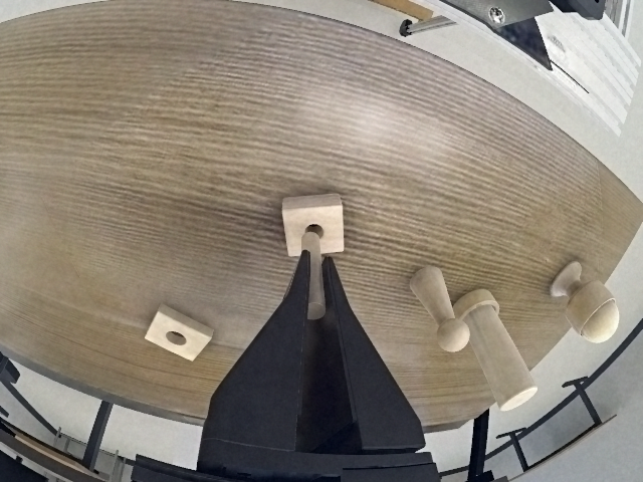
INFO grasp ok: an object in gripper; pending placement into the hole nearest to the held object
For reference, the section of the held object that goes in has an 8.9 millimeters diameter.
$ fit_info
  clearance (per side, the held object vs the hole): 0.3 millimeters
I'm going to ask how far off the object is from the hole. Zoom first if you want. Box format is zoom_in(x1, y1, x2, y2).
zoom_in(250, 190, 360, 300)
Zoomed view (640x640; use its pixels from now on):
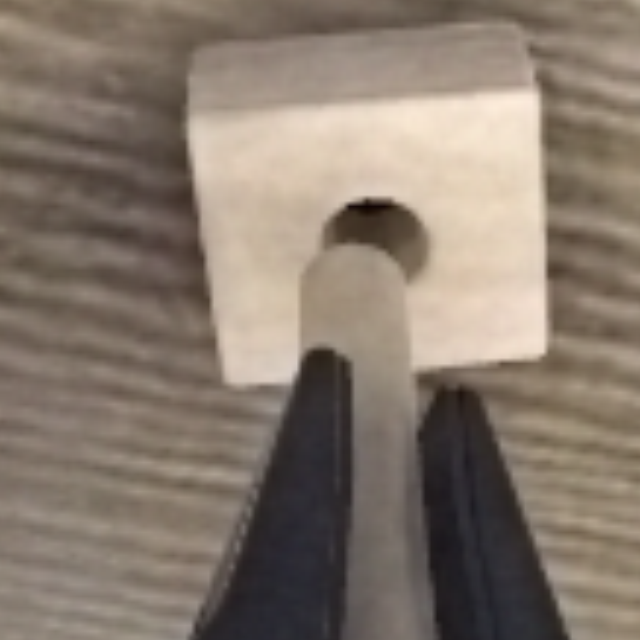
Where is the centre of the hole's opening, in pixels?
(374, 249)
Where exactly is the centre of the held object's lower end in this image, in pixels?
(352, 284)
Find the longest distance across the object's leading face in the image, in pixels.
106 px
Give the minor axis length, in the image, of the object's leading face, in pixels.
88 px
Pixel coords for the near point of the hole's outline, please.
(370, 201)
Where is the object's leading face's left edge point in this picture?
(299, 288)
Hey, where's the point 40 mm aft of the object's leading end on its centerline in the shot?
(368, 614)
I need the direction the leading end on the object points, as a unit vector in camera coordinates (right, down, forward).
[-0.05, -0.54, 0.84]
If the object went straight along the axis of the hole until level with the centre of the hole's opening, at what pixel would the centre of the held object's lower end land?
(349, 233)
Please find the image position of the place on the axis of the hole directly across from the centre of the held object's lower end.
(379, 301)
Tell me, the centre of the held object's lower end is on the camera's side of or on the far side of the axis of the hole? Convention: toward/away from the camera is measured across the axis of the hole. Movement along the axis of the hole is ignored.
camera's side
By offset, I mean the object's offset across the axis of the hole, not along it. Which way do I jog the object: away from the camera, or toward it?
away
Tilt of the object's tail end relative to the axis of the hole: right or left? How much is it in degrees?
left, 1 deg
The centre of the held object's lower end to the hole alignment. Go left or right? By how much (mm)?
right, 2 mm
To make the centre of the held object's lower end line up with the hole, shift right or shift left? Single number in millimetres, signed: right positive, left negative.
2
